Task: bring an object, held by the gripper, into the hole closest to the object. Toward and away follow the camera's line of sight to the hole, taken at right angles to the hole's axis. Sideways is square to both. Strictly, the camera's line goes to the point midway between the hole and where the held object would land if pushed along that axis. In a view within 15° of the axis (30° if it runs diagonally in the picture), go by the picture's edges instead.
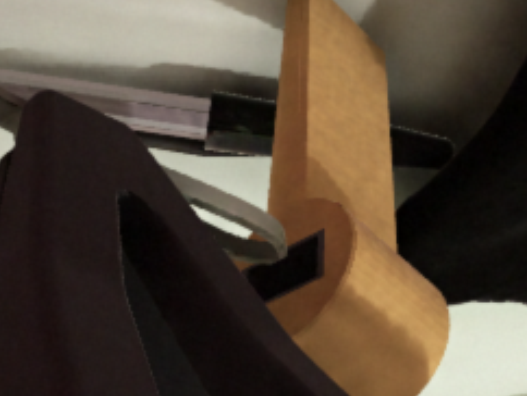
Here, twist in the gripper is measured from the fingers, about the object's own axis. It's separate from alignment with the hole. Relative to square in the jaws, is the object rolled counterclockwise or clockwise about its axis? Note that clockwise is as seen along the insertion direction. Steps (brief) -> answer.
Across its leading end, its midline runs from [277, 241] to [278, 260]
Square in the fingers, that would run from [275, 242] to [280, 259]
So it's rolled about 10° clockwise
=> clockwise
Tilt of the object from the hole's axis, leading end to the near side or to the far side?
far side
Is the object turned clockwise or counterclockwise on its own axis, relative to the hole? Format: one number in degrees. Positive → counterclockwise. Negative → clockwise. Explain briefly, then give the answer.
Across its leading end, its midline runs from [277, 241] to [278, 260]
Matched to the hole, that would run from [276, 241] to [278, 260]
So it's rolled about 2° clockwise
=> -2
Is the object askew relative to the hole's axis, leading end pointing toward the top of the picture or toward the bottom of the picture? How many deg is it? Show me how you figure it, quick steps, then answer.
Leading end at [277, 250]
30 mm back along its center line: [115, 169]
If it were straight, that would be at [121, 124]
The difference has a component of 38.4 px toward the bottom of the picture
At about 8.25 px/mm, that's 38.4 / 8.25 = 4.7 mm
Its rear end leans asin(4.7 / 30) = 9° that way, so its leading end points toward the top of the picture
=> up, 9°
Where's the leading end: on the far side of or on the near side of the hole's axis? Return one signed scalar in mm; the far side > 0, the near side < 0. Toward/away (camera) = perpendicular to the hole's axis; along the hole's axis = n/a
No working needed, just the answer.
-2.5
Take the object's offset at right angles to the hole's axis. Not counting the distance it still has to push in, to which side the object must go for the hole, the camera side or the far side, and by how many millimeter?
To the far side, 2.5 mm.
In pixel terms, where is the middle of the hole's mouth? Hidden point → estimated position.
[280, 273]
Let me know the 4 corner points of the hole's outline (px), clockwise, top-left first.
[247, 270], [318, 234], [316, 276], [244, 311]
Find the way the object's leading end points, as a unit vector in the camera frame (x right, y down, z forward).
[0.69, 0.31, 0.66]
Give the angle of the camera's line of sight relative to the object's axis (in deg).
46°
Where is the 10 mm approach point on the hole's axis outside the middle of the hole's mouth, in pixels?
[233, 236]
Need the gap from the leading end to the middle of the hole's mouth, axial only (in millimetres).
4.5 mm
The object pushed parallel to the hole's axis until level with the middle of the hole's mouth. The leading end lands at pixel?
[298, 267]
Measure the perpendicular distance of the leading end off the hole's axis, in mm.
3.3 mm
